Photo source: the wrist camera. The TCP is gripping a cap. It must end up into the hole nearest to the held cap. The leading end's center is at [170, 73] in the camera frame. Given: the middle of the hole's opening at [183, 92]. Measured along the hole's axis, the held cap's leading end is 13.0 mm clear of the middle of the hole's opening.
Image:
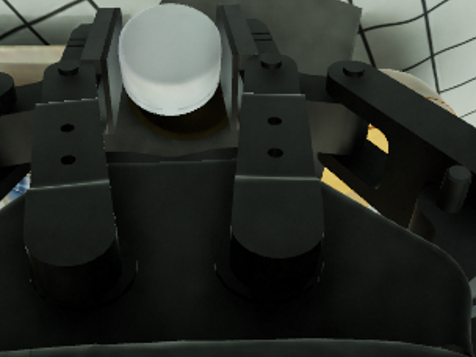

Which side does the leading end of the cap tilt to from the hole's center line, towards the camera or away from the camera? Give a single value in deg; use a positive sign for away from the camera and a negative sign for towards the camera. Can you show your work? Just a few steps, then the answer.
Leading end at [170, 73]
10 mm back along its center line: [170, 54]
If it were straight, that would be at [173, 52]
The difference has a component of 2.8 px towards the camera
At about 2.5 px/mm, that's 2.8 / 2.5 = 1.1 mm
Its rear end leans asin(1.1 / 10) = 6° that way, so its leading end points away from the camera
Answer: 6
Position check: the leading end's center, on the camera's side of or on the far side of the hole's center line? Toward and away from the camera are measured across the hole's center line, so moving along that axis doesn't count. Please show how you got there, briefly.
Leading end at [170, 73], hole at [183, 92]
Gap along the axis ≈ 13.0 mm
Pushed straight in, it lands at [168, 97]
Its miss has a component of 6.7 px towards the camera
Scale that way ≈ 2.37 px/mm
Offset = 6.7 / 2.37 = 2.8 mm
Answer: Camera's side
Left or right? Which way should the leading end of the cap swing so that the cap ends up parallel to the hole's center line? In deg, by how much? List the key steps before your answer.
Leading end at [170, 73]
10 mm back along its center line: [170, 54]
If it were straight, that would be at [173, 52]
The difference has a component of 2.8 px left
At about 3.34 px/mm, that's 2.8 / 3.34 = 0.8 mm
Its rear end leans asin(0.8 / 10) = 5° that way, so its leading end points right
Answer: Left, 5°
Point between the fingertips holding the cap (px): [170, 43]
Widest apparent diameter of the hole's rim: 98 px
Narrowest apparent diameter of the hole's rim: 77 px
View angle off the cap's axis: 33°
